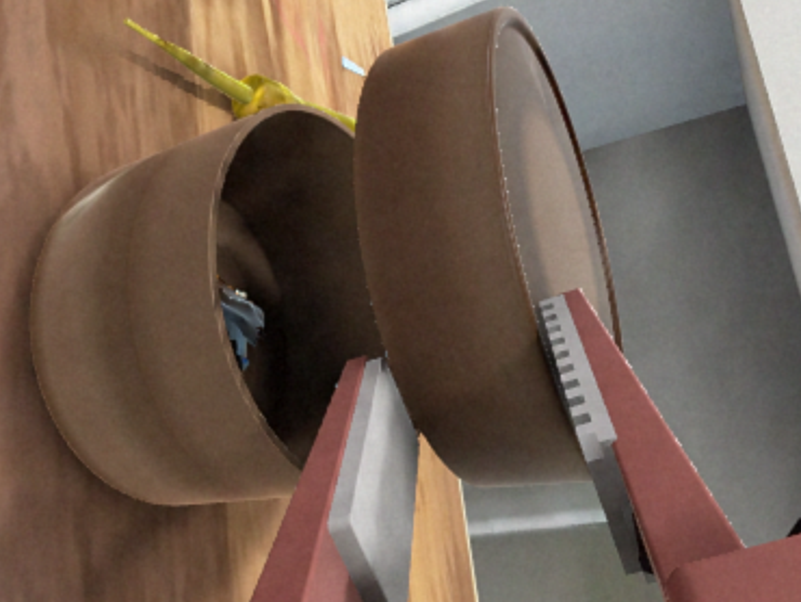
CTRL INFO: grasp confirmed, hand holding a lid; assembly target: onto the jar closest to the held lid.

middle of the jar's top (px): (346, 287)
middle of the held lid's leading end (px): (460, 257)
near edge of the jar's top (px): (217, 319)
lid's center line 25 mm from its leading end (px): (568, 234)
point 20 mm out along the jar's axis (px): (416, 271)
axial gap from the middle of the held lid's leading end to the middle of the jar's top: 34.3 mm
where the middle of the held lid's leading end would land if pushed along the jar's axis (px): (333, 288)
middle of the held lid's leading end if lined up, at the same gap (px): (470, 258)
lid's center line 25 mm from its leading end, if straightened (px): (566, 232)

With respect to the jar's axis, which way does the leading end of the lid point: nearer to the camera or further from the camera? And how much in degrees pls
nearer, 3 deg

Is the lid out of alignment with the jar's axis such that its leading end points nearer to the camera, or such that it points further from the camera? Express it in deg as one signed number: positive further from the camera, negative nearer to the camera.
-3

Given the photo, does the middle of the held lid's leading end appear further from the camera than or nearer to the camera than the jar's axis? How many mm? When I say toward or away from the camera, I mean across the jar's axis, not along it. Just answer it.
nearer, 6.1 mm

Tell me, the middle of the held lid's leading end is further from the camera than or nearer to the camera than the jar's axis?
nearer

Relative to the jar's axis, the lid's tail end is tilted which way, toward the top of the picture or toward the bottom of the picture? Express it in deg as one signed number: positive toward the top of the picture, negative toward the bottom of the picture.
-1
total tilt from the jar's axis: 3 deg
